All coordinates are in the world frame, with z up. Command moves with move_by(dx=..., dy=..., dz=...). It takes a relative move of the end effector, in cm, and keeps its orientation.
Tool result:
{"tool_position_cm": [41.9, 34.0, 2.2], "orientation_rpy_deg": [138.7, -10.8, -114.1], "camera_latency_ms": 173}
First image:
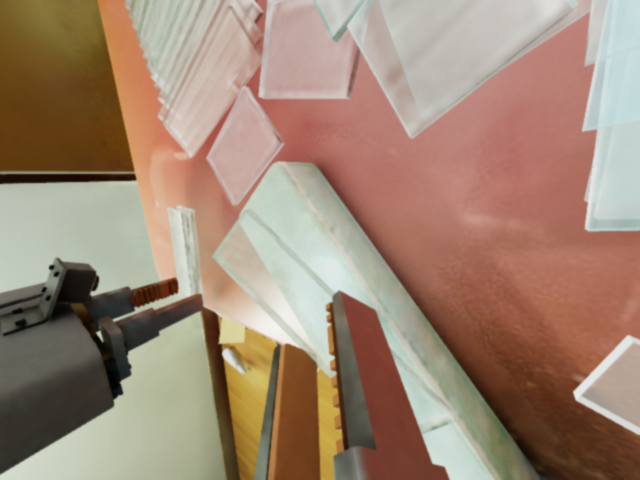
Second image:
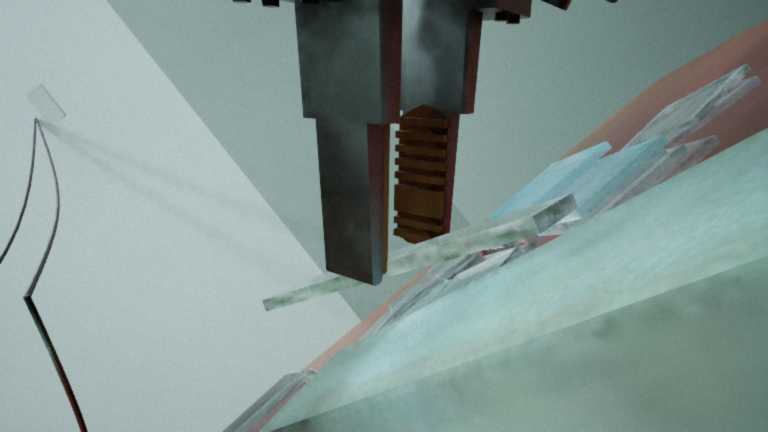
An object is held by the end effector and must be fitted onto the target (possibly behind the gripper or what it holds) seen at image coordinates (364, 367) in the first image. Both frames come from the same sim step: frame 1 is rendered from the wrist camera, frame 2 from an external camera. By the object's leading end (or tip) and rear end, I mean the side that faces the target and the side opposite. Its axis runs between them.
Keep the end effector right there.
move_by(dx=0.0, dy=0.0, dz=0.0)

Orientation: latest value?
[138.7, -10.8, -114.1]

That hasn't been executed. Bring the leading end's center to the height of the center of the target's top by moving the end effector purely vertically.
move_by(dx=0.0, dy=0.0, dz=-1.6)
